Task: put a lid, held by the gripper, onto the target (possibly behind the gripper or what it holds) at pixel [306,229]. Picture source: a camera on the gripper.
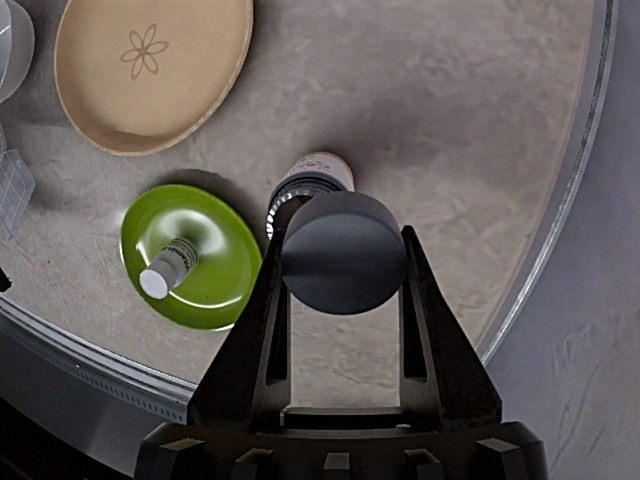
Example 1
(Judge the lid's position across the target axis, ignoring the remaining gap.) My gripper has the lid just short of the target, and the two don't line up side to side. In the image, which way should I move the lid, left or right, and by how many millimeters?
Left, 17.8 mm

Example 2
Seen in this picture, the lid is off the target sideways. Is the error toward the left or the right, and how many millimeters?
Toward the right, 17.8 mm

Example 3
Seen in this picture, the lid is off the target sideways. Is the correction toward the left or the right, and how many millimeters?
Toward the left, 17.8 mm

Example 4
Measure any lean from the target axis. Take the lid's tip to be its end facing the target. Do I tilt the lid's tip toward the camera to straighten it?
No.

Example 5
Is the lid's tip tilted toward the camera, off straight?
Yes.

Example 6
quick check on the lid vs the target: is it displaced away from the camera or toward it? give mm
toward the camera, 6.2 mm

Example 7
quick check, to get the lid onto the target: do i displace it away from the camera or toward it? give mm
away from the camera, 6.2 mm

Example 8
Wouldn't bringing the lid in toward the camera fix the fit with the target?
No
